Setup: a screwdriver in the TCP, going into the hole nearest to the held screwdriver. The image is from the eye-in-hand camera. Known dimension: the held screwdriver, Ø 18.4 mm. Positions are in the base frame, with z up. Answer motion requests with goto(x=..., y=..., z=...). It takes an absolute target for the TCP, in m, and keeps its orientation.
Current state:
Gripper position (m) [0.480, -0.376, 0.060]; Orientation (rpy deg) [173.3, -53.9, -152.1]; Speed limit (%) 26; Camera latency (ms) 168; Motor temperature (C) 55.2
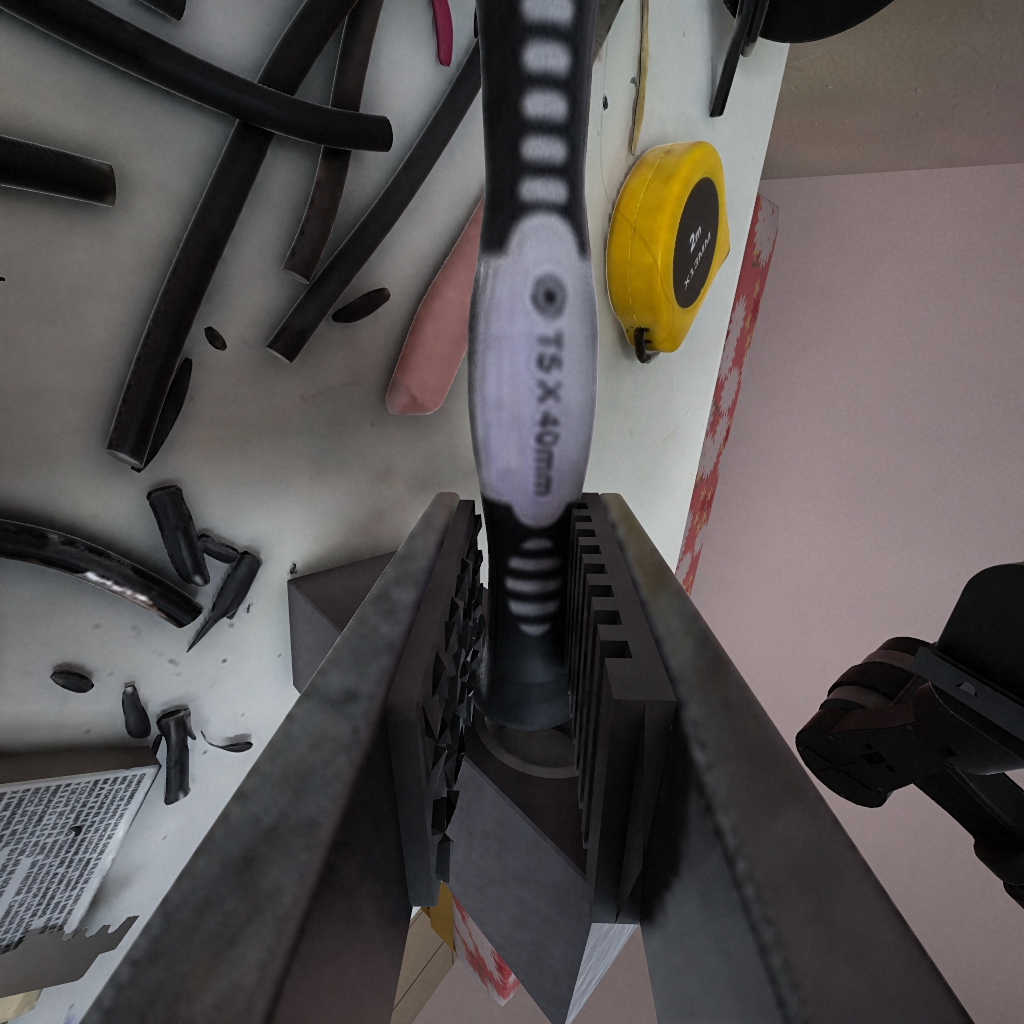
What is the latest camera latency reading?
168 ms
